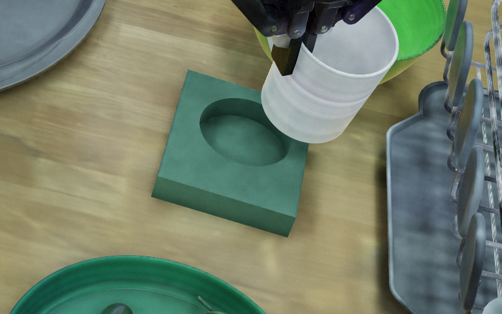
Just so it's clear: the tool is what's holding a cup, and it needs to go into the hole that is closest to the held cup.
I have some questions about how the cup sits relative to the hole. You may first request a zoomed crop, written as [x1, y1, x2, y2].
[140, 0, 430, 290]
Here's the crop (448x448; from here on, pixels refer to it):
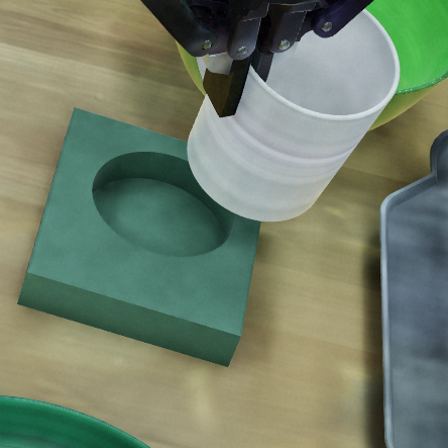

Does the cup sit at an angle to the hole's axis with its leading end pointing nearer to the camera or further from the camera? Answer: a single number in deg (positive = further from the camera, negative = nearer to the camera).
9

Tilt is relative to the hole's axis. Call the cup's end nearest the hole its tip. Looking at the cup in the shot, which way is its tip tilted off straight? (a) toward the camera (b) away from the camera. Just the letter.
b

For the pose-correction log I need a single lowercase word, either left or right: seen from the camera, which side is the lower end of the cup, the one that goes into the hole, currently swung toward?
left

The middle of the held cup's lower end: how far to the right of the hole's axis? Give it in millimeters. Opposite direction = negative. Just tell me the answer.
32

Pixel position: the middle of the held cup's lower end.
(254, 164)

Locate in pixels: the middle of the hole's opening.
(163, 203)

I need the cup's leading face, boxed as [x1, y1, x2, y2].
[186, 107, 321, 223]

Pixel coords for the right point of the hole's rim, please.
(232, 229)

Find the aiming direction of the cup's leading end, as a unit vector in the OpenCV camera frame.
[-0.30, 0.55, 0.78]

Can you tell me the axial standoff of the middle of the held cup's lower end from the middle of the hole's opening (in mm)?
36 mm

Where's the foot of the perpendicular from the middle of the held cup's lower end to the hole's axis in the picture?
(184, 146)

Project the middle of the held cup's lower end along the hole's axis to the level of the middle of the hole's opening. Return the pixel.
(231, 220)
